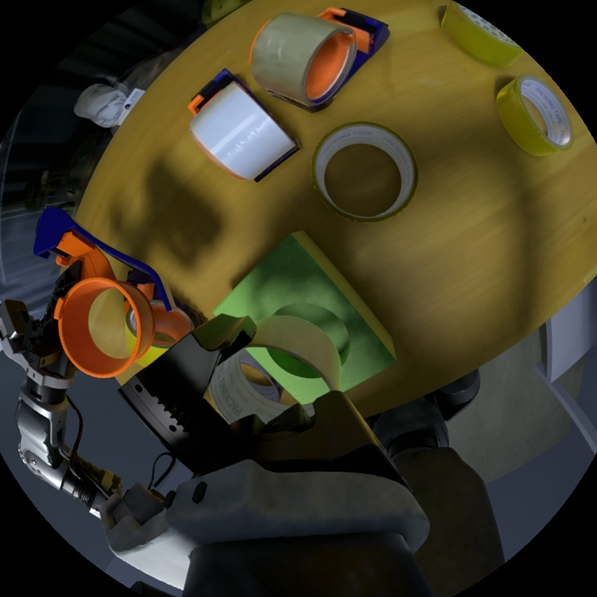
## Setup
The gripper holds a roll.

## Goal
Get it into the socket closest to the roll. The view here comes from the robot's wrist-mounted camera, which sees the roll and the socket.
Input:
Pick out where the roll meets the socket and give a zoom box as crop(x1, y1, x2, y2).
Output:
crop(210, 230, 440, 460)
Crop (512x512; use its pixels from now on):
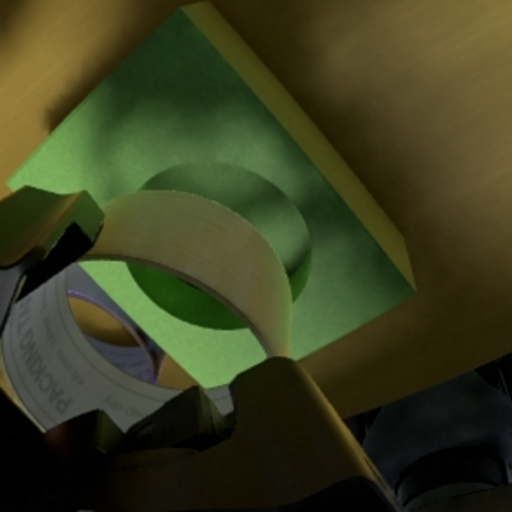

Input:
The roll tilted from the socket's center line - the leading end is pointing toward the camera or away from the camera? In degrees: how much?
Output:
away, 5 degrees

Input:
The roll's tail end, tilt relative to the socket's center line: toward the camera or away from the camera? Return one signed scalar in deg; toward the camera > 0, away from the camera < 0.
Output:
5

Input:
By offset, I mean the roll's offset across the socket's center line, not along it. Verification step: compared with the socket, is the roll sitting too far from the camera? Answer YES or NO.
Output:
NO

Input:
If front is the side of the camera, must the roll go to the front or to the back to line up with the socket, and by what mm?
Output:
To the back, 6 mm.

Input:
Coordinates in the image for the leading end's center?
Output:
[170, 303]

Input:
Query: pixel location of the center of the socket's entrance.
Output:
[213, 253]

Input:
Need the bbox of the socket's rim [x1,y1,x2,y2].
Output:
[120, 161, 311, 329]

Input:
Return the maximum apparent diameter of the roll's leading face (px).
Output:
237 px

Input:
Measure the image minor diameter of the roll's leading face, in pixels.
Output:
196 px

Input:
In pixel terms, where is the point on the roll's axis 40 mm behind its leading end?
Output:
[135, 377]

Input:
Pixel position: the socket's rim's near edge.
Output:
[250, 170]

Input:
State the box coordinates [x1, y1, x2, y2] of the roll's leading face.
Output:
[60, 190, 291, 393]

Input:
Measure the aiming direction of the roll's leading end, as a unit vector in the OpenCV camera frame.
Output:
[0.19, -0.25, 0.95]

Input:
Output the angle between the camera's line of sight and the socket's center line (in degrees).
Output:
33 degrees

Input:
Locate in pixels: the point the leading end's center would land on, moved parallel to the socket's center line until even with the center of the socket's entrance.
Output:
[202, 236]

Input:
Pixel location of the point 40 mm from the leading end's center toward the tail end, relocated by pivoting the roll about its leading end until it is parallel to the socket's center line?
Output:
[130, 385]
